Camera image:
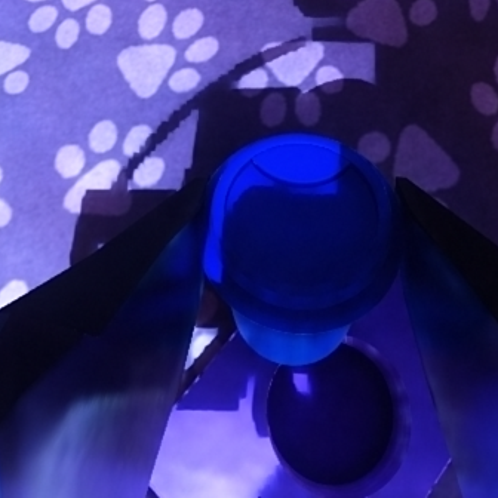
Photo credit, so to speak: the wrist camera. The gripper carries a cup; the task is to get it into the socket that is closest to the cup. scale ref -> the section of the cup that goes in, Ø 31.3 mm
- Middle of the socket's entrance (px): (338, 413)
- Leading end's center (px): (292, 303)
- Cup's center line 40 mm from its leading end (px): (300, 220)
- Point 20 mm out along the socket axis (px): (346, 416)
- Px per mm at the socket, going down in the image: 5.1
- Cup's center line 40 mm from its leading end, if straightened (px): (297, 279)
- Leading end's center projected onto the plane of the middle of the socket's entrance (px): (291, 308)
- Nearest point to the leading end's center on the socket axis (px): (342, 414)
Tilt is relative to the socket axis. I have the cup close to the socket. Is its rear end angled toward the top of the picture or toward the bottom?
Top
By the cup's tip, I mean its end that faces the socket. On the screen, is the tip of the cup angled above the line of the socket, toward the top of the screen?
No
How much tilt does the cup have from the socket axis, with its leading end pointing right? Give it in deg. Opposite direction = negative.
-1
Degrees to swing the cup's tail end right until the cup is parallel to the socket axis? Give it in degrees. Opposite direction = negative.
-1
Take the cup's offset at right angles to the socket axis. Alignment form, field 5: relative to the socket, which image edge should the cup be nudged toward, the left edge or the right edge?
Right edge
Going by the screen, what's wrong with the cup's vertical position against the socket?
It's high
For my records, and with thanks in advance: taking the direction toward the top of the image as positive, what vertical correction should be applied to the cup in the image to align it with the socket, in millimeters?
-21.9 mm
